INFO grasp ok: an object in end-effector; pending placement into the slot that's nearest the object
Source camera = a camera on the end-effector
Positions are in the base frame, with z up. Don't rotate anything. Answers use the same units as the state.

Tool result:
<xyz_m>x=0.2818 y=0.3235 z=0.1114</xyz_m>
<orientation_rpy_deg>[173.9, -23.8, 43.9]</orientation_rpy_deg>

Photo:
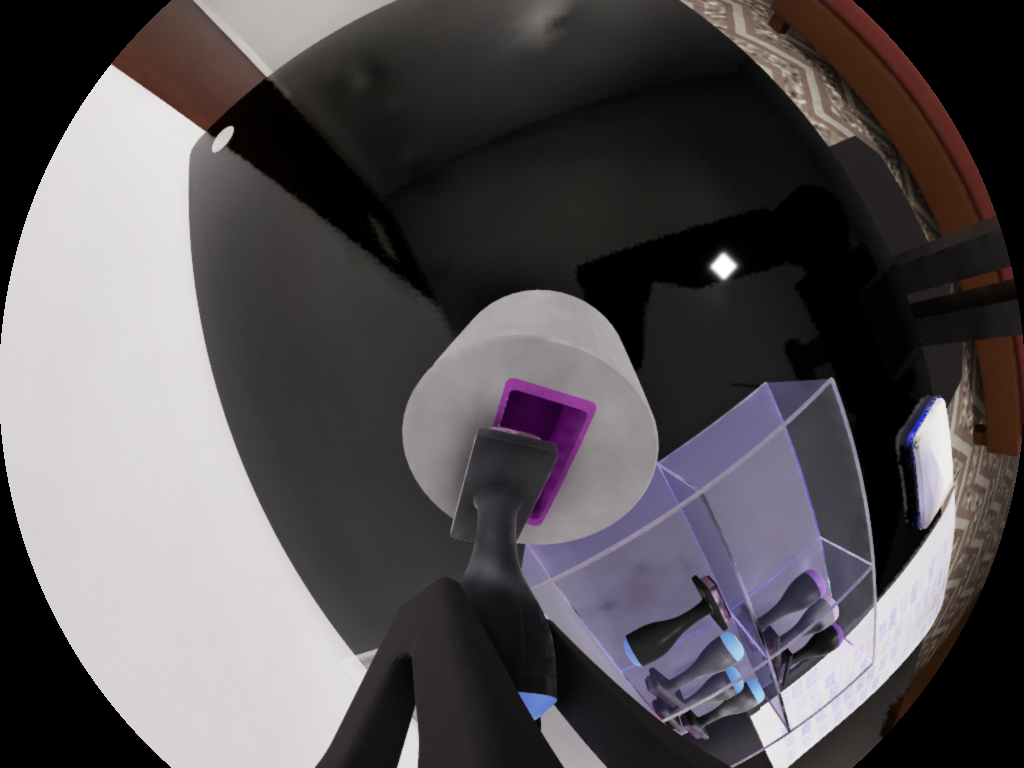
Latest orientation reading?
[173.9, -23.8, 43.9]
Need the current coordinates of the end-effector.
x=0.2818 y=0.3235 z=0.1114
